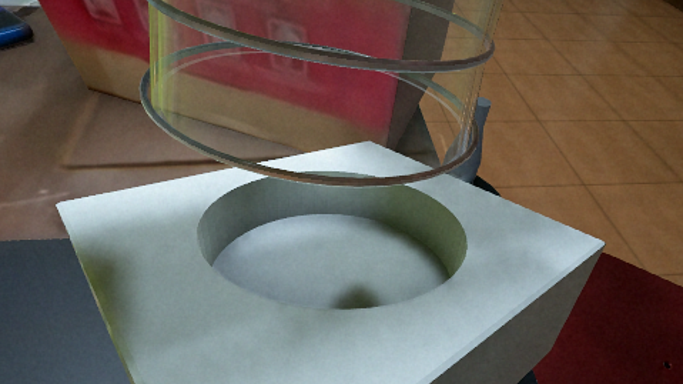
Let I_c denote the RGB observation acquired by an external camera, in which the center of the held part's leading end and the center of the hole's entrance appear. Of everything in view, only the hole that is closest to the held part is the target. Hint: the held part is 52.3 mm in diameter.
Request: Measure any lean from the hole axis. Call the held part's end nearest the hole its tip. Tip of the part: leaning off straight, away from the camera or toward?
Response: Away
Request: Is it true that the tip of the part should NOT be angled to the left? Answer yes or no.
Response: yes
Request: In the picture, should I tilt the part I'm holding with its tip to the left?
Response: No
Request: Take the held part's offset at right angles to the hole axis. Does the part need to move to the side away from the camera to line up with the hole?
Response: Yes
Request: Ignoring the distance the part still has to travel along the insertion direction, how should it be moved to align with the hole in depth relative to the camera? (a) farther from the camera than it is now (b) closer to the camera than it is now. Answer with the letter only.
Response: a
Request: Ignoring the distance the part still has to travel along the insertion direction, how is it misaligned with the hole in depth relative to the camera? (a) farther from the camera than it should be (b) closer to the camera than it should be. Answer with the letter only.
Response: b
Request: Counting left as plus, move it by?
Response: -3.5 mm
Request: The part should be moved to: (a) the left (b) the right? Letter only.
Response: b
